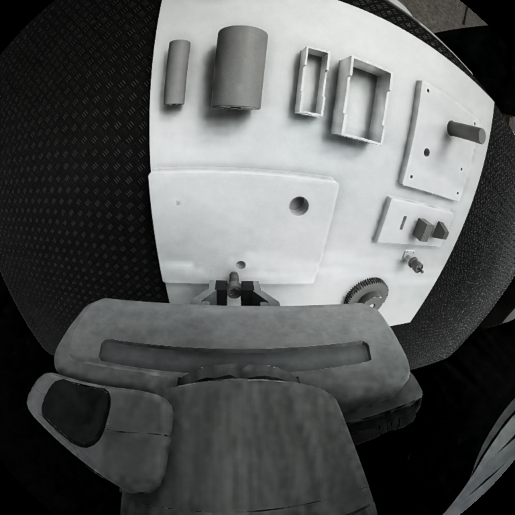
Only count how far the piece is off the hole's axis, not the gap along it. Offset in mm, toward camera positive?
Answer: -9.2 mm
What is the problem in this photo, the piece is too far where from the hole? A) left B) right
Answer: A
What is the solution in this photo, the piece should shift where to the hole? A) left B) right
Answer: B
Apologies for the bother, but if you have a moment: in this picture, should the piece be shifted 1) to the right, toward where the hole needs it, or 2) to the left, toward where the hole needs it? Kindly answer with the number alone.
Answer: 1
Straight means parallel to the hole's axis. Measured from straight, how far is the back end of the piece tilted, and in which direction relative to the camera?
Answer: 9°, toward the camera
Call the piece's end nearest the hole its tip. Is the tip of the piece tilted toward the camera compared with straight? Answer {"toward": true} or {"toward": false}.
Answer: {"toward": false}
